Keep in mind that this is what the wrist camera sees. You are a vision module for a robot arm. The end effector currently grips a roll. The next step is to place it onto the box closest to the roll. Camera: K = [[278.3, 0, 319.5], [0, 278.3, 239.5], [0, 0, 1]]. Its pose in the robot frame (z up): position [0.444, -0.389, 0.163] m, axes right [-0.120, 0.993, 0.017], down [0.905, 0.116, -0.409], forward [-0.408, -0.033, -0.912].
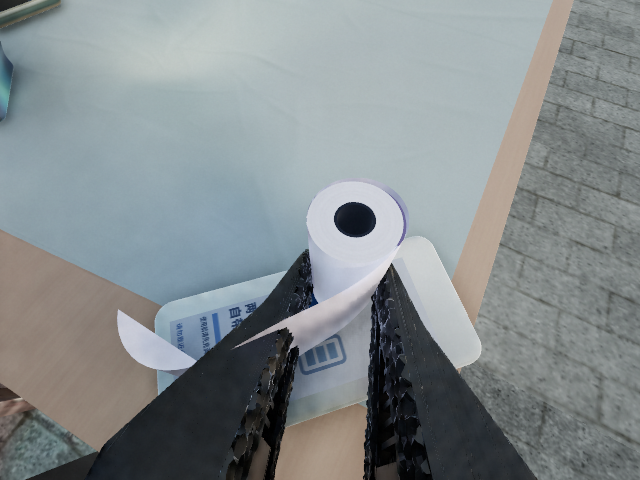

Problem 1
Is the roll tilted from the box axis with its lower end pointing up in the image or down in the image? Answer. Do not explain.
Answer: Down
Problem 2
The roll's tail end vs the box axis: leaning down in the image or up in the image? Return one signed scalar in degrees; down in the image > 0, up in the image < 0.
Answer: -4
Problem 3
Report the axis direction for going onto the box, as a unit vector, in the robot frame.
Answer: [0.00, 0.00, -1.00]
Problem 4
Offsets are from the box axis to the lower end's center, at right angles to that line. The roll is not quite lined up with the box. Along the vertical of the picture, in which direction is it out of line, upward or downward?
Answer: Upward
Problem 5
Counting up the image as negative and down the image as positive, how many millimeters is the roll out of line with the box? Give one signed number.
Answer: -1.6 mm
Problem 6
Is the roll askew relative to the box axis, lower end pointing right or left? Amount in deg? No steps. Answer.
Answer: Right, 1°
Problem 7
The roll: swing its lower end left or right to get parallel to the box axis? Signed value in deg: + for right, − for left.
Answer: -1
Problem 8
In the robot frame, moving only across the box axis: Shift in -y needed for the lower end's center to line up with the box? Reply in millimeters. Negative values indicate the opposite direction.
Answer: -7.3
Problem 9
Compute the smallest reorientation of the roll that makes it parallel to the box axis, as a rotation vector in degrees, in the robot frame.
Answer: [-2, 4, 0]
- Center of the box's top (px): [316, 330]
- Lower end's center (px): [300, 323]
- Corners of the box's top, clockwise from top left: [153, 306], [427, 232], [488, 356], [161, 468]
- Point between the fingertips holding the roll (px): [346, 264]
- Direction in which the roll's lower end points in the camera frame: [0.01, 0.47, 0.88]
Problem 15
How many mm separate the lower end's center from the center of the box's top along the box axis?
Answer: Unclear from nearly end-on: about 9 to 24 mm. A look from the side would settle it.
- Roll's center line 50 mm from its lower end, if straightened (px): [290, 297]
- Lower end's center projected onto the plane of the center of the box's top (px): [301, 326]
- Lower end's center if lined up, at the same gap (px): [317, 327]
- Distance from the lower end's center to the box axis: 7.3 mm
